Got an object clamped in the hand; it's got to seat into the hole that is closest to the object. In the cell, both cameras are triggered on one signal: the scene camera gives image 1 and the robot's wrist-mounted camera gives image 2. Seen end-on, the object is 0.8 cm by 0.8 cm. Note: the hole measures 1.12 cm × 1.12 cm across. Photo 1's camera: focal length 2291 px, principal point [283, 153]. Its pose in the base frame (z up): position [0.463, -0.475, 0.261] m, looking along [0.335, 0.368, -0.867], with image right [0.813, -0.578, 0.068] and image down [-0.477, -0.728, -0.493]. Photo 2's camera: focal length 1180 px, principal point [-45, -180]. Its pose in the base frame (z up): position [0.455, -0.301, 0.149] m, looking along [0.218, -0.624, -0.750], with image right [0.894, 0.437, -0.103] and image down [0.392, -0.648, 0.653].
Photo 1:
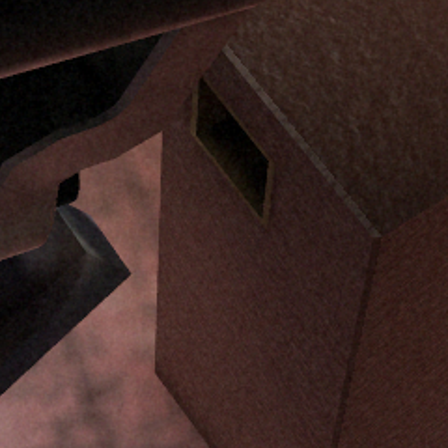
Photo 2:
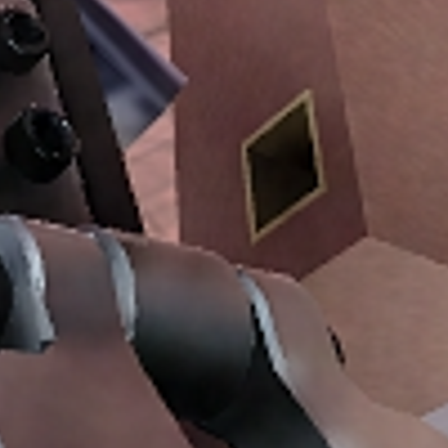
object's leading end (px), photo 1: [88, 232]
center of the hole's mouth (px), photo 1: [231, 147]
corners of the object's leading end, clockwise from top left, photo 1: [45, 190], [90, 214], [131, 274], [86, 252]
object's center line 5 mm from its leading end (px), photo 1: [50, 268]
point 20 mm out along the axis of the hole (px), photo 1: [52, 251]
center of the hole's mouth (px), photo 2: [280, 165]
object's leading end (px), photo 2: [154, 117]
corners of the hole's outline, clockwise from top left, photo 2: [246, 146], [305, 98], [319, 186], [255, 233]
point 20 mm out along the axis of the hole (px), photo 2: [125, 104]
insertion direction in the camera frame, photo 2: [0.89, 0.39, 0.22]
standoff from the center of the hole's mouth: 16.2 mm
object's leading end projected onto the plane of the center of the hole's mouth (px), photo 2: [279, 166]
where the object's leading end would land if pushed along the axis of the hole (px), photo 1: [232, 149]
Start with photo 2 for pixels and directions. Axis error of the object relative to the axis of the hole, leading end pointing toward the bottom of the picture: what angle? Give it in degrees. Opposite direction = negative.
23
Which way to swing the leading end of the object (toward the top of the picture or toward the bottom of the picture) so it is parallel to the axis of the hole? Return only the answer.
up
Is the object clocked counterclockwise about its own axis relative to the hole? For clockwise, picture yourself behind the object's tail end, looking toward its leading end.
yes
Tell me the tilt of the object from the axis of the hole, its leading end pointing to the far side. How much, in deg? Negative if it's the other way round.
-22
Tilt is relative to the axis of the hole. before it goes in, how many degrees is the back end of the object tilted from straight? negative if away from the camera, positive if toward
-22°
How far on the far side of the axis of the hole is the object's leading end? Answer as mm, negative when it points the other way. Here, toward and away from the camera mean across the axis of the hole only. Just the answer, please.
0.1
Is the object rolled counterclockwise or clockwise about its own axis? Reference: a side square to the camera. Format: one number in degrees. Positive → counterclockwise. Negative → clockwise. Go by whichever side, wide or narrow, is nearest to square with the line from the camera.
-34
